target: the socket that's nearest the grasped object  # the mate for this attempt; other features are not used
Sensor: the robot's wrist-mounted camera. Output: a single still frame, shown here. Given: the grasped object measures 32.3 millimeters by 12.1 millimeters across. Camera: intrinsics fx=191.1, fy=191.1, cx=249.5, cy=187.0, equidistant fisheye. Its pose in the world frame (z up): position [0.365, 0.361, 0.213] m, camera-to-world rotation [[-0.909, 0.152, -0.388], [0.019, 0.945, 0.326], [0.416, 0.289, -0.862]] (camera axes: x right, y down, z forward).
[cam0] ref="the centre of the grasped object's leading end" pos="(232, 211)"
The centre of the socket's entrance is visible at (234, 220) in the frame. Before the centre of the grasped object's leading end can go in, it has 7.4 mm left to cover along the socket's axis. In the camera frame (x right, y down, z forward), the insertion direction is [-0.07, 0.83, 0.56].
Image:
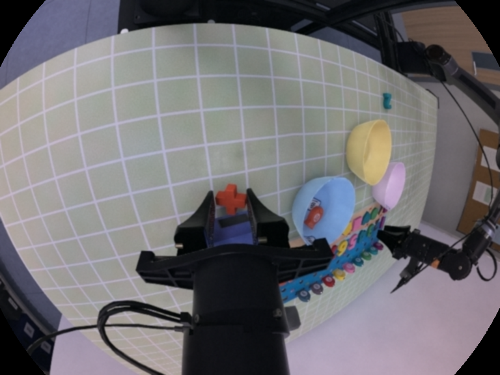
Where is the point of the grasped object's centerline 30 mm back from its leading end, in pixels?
(230, 189)
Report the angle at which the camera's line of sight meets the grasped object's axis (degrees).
48°
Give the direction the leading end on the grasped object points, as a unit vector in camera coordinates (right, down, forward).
[0.00, 0.82, 0.58]
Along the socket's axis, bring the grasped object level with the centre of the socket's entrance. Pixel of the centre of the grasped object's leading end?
(232, 216)
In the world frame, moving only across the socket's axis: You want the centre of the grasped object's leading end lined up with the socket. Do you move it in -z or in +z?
+z
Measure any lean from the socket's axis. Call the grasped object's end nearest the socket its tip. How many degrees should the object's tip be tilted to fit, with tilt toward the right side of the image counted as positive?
-4°
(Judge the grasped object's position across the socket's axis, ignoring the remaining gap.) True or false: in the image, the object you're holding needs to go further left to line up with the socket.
False
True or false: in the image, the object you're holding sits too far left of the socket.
True
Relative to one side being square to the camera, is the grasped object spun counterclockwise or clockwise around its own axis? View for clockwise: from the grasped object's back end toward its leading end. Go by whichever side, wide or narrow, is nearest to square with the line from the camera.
Clockwise
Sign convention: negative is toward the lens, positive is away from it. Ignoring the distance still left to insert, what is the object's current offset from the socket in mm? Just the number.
7
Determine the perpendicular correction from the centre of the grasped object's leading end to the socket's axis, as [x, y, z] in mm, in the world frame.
[0.5, 1.9, 6.7]
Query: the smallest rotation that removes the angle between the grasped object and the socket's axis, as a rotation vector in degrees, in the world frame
[0, -1, -4]
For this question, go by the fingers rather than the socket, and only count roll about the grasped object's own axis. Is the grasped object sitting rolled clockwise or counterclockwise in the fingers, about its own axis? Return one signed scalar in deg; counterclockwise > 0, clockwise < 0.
-17
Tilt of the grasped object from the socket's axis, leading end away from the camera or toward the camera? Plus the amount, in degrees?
Away, 1°
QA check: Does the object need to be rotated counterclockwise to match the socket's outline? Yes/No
Yes
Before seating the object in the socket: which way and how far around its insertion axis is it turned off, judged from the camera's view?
clockwise 35°
